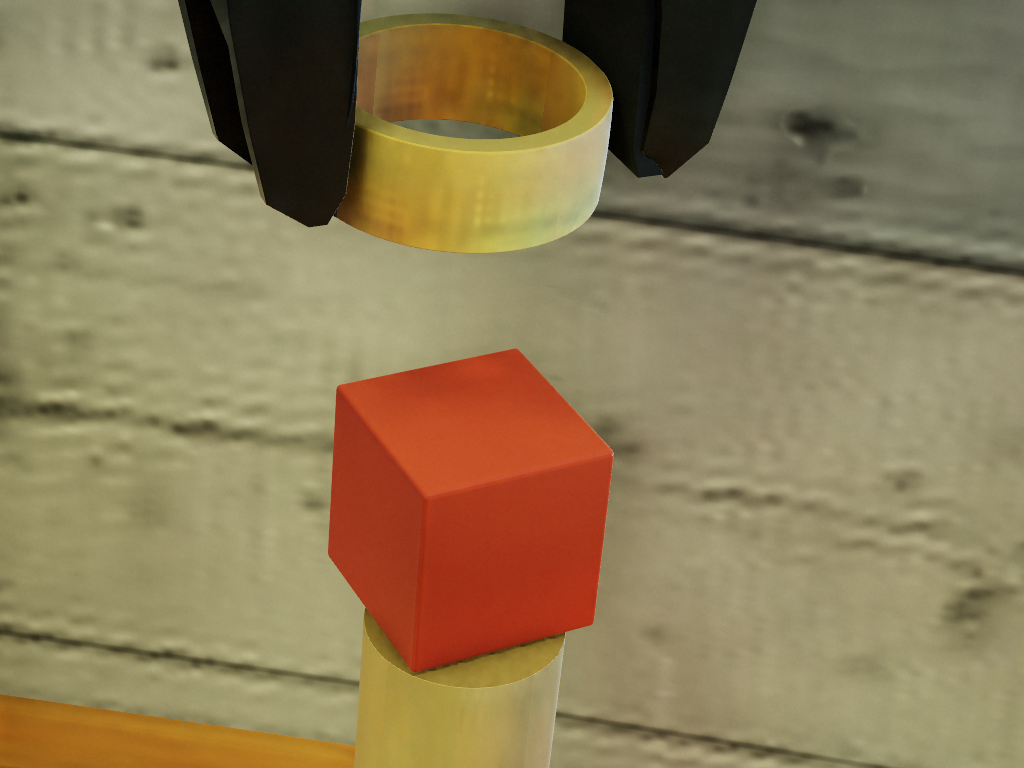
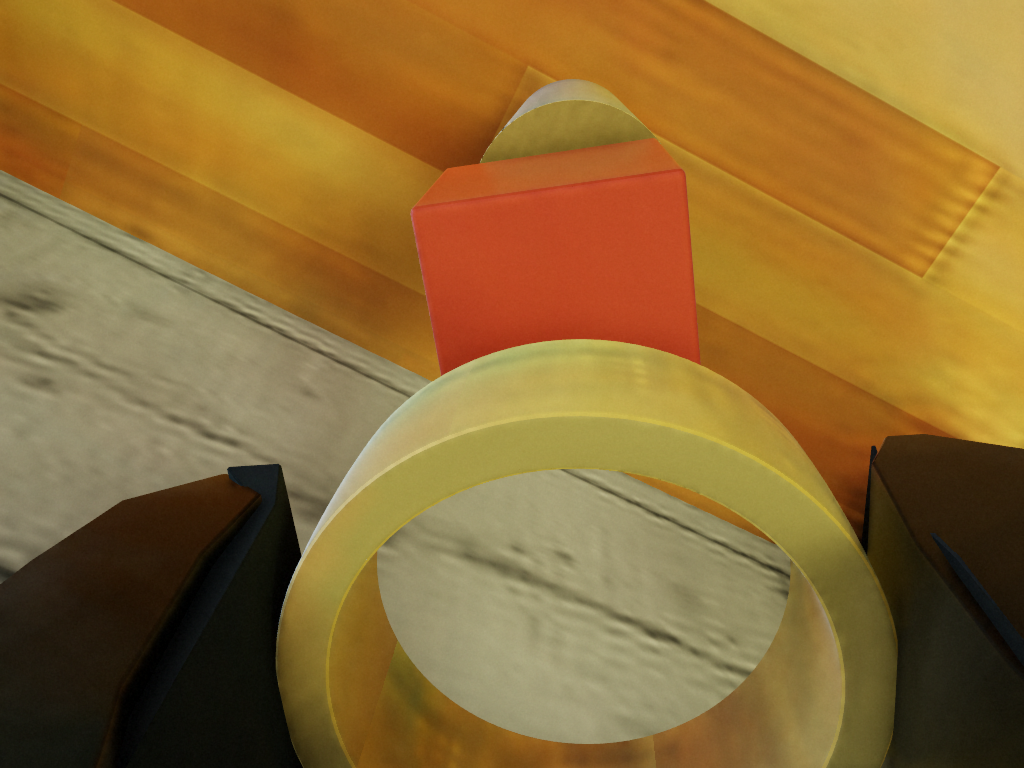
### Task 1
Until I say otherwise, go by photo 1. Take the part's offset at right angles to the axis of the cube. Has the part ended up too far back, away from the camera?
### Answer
Yes
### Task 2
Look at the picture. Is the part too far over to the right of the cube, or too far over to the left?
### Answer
left
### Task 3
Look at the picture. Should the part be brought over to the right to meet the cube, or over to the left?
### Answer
right
